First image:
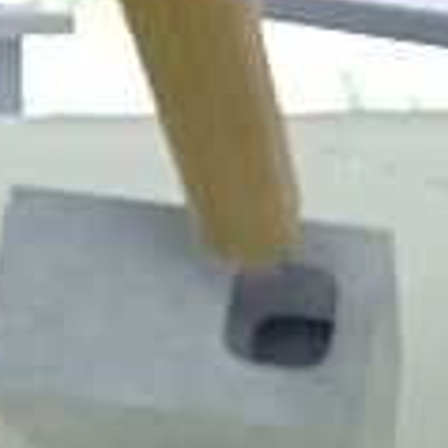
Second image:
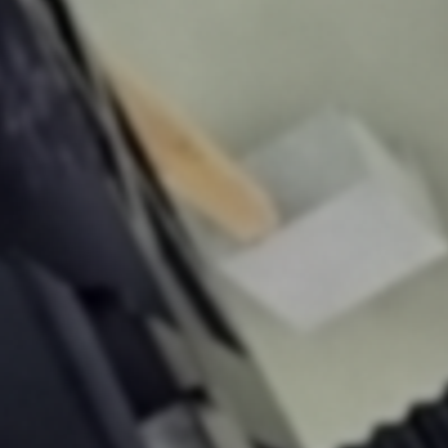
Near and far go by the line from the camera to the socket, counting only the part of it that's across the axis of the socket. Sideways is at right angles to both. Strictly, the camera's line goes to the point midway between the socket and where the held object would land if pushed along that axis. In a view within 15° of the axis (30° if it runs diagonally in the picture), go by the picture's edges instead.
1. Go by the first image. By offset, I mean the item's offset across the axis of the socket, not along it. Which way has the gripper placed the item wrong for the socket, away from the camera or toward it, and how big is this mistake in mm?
Away from the camera, 6 mm.
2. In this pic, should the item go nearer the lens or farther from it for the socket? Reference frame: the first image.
Nearer
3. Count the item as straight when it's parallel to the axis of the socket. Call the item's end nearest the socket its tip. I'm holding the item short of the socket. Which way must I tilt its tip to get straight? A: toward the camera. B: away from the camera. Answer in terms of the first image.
B
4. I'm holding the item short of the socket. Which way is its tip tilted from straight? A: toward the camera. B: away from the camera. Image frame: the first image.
A
